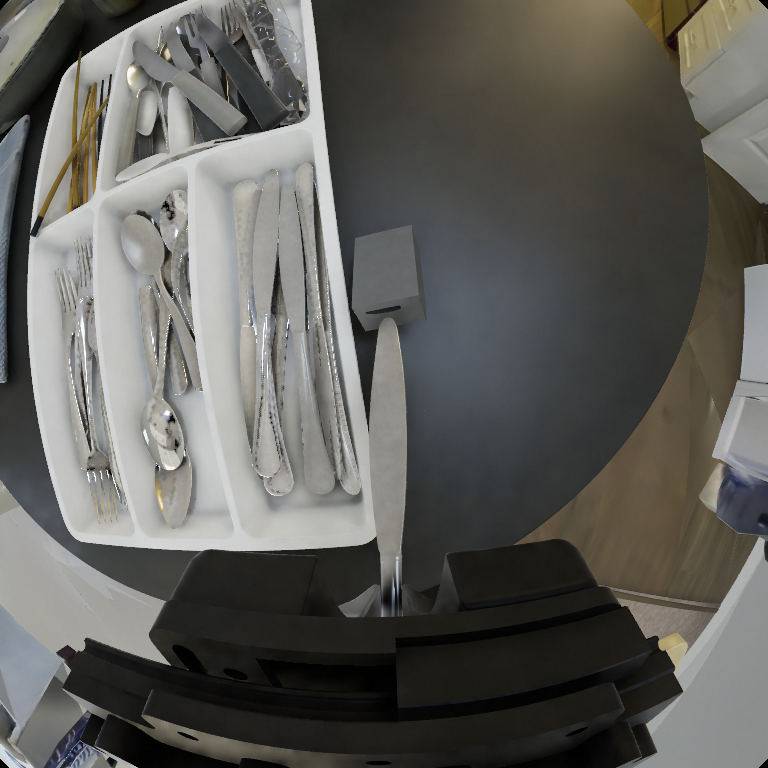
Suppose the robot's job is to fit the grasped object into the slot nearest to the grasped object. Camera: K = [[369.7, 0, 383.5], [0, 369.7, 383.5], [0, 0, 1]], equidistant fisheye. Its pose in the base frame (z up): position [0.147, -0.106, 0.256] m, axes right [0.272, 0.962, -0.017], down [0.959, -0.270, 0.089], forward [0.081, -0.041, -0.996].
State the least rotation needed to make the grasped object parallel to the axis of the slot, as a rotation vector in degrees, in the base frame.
[-2, -8, 0]

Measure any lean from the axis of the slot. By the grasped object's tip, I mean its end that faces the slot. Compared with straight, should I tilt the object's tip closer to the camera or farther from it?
Farther from the camera.
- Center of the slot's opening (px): (383, 310)
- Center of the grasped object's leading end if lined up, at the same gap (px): (383, 314)

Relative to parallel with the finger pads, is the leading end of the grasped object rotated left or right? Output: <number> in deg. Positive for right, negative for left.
1

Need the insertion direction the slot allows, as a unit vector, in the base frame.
[-0.82, 0.20, -0.54]

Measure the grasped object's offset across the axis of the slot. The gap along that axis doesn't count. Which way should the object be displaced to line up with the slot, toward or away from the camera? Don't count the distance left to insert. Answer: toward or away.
toward

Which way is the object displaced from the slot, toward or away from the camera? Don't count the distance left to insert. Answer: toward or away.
away
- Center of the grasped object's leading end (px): (387, 317)
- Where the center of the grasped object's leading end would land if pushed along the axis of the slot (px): (387, 313)

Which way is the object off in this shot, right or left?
It's off to the right.

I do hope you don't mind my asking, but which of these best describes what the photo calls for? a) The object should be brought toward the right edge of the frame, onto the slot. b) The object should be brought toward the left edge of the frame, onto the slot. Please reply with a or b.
b
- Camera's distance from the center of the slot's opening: 18.9 cm
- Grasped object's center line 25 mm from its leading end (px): (388, 362)
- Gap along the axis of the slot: 2.3 mm
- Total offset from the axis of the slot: 3.4 mm
